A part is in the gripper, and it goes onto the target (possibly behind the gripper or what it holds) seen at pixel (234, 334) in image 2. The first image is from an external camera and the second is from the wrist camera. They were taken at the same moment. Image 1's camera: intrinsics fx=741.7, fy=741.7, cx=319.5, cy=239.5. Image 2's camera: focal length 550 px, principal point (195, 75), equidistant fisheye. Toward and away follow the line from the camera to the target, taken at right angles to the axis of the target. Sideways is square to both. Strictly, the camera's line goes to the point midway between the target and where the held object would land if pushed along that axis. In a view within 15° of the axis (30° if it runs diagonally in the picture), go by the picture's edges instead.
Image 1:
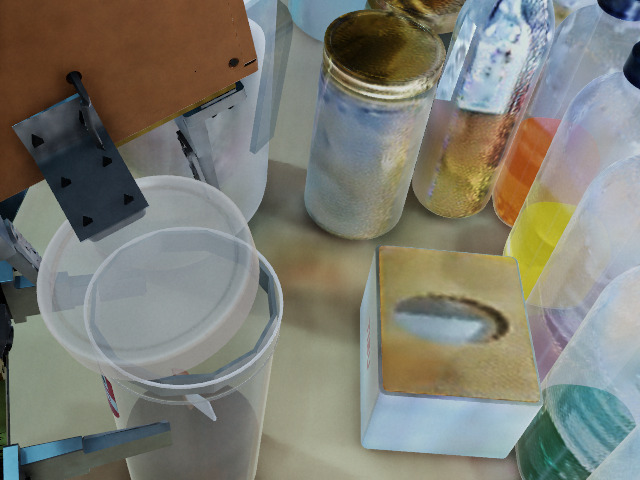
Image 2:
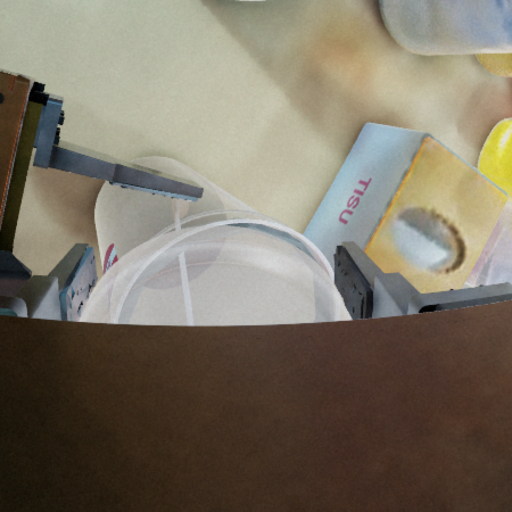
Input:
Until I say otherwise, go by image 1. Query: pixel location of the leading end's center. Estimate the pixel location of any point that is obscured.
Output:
(155, 281)
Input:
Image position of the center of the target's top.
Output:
(184, 298)
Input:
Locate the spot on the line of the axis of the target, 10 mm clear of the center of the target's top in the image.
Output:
(184, 286)
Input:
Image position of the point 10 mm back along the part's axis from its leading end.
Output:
(148, 270)
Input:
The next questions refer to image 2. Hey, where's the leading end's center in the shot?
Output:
(215, 352)
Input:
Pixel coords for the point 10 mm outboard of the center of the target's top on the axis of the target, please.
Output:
(241, 345)
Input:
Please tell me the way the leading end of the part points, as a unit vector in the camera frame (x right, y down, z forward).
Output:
[0.01, -0.02, 1.00]
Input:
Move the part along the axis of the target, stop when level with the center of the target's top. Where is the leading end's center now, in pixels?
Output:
(202, 330)
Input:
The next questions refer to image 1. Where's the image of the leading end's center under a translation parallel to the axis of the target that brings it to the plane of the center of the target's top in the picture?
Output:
(157, 303)
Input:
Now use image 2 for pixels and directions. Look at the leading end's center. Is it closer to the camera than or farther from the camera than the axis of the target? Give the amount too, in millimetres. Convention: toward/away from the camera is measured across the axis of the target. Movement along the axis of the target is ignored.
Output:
8.8 mm closer
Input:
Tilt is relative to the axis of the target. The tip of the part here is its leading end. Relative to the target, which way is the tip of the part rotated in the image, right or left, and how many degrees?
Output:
Right, 13 degrees
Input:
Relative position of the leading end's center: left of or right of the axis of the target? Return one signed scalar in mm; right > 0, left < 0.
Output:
-9.6
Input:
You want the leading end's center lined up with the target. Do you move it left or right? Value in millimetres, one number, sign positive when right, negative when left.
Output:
+9.6
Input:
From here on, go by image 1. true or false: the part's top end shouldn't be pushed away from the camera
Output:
false
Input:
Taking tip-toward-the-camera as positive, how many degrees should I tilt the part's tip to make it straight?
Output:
5 degrees
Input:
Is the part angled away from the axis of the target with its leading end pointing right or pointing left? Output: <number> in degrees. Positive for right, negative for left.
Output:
+13
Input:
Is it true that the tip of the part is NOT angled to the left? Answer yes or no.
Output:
yes
